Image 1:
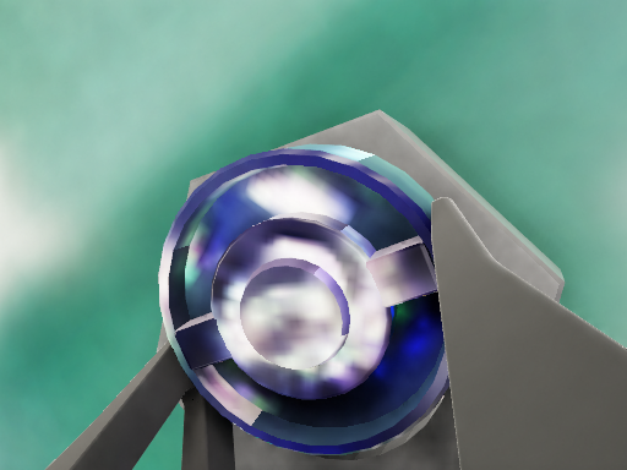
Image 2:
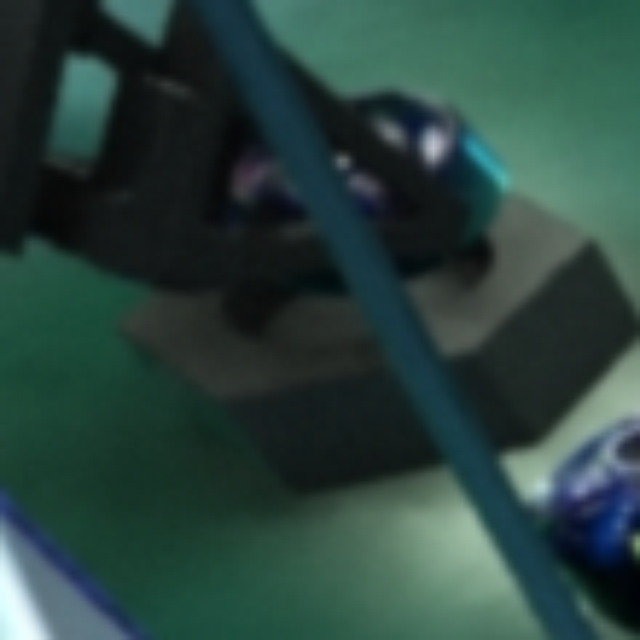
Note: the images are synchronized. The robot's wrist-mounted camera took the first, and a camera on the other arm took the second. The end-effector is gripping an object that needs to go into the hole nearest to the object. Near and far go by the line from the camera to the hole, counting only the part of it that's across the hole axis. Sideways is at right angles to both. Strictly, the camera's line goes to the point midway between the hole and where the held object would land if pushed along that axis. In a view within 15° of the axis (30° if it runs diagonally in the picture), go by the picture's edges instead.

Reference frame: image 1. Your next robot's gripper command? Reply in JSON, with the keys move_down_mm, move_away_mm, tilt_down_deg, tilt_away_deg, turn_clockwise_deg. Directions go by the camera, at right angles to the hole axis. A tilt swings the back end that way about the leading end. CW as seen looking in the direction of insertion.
{"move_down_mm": 11.3, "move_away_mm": 12.3, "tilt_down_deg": -11, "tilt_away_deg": 0, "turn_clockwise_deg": 0}
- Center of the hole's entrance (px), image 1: (324, 333)
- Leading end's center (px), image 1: (323, 284)
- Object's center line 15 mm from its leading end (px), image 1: (302, 305)
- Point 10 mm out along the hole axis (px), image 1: (310, 341)
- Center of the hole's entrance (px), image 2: (361, 278)
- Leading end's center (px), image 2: (392, 220)
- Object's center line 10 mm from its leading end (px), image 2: (363, 191)
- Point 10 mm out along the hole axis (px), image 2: (338, 247)
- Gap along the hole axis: 16 mm
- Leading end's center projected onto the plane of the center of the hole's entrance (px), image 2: (426, 270)
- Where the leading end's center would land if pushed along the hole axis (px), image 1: (346, 276)
